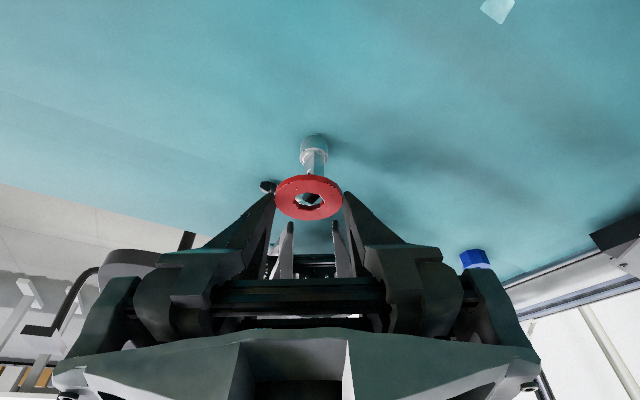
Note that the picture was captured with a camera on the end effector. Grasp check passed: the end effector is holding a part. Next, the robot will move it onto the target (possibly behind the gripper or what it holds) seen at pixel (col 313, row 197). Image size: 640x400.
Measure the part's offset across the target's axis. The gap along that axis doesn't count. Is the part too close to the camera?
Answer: Yes.
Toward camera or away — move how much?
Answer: 7 mm away from the camera.
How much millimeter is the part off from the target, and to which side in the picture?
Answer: 3 mm to the left
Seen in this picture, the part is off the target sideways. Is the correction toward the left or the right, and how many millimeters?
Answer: Toward the right, 3 mm
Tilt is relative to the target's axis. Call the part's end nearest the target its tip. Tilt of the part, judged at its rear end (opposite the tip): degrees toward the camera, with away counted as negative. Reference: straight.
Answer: -4°
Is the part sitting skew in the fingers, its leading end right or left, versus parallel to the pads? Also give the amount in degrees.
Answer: Hard to tell from this view: probably between 19° left and 11° right. I'd look again from closer, or from another side.
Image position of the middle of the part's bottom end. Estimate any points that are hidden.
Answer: (308, 196)
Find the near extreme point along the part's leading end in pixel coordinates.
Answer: (309, 173)
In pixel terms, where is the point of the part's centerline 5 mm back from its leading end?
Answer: (308, 202)
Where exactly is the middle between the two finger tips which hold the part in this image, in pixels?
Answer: (309, 202)
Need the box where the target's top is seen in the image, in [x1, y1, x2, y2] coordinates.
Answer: [303, 190, 323, 204]
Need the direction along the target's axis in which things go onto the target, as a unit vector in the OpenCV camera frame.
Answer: [0.00, -0.76, 0.65]
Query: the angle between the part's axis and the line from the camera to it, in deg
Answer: 53°
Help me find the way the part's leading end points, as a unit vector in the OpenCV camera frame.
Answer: [0.00, -0.80, 0.60]
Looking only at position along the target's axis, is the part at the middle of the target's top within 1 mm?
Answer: No
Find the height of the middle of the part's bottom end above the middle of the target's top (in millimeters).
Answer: 5 mm
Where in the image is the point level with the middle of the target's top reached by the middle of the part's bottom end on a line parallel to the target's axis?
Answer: (309, 190)
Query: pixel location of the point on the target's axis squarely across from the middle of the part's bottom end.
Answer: (313, 203)
